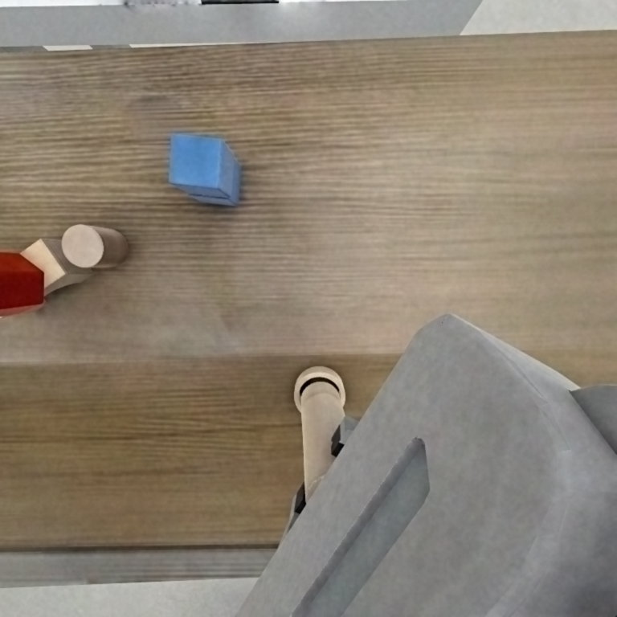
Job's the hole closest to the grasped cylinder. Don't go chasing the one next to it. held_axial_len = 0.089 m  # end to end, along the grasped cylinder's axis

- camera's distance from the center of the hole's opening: 24.8 cm
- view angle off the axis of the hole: 25°
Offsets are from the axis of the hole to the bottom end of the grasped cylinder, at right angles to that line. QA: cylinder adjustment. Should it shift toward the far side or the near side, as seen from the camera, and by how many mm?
Far side, 2 mm
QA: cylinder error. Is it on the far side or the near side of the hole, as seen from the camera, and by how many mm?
Near side, 2 mm
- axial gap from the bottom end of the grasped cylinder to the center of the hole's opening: 8 mm
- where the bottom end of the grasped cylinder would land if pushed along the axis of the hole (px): (319, 394)
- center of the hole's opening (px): (319, 396)
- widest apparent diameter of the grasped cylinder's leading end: 38 px
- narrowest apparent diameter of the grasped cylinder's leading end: 35 px
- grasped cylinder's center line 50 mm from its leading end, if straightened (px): (322, 436)
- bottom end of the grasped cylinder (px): (320, 398)
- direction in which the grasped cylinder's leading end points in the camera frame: [-0.04, -0.24, 0.97]
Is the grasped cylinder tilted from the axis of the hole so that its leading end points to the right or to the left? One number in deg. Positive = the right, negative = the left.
-3
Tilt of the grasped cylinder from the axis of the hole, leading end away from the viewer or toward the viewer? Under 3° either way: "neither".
toward
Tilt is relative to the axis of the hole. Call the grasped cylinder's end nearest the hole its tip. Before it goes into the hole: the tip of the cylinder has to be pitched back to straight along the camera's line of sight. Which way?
Away from the lens
